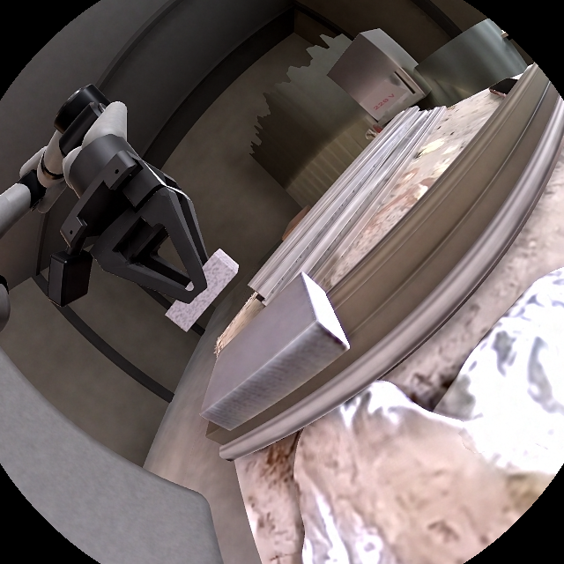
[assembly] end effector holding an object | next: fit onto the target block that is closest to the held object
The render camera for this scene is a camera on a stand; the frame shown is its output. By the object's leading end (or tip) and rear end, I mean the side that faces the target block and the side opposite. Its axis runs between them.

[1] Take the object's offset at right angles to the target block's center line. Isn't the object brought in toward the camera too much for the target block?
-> No

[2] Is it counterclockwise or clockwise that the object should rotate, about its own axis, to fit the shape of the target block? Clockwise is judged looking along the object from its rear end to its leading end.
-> clockwise

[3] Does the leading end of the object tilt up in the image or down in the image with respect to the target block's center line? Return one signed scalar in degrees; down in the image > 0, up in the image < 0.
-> 1

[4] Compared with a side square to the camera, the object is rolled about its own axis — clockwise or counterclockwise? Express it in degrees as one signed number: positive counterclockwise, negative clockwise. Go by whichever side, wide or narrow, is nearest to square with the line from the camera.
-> -19

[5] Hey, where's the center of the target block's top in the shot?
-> [250, 341]

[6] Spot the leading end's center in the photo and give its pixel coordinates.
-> [213, 297]

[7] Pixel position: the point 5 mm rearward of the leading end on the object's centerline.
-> [207, 293]

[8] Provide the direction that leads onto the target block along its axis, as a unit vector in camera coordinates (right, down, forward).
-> [0.73, 0.63, 0.27]

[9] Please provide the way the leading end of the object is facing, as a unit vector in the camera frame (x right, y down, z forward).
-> [0.72, 0.64, 0.27]

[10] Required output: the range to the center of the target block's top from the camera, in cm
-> 14.9 cm

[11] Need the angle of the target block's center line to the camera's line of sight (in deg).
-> 71°

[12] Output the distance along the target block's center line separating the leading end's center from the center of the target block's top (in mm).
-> 33.4 mm

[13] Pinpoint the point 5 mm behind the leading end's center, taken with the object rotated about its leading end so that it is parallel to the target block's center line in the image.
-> [207, 293]

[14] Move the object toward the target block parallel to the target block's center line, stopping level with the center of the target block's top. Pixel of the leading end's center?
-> [247, 324]

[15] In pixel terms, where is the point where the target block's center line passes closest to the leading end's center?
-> [208, 310]
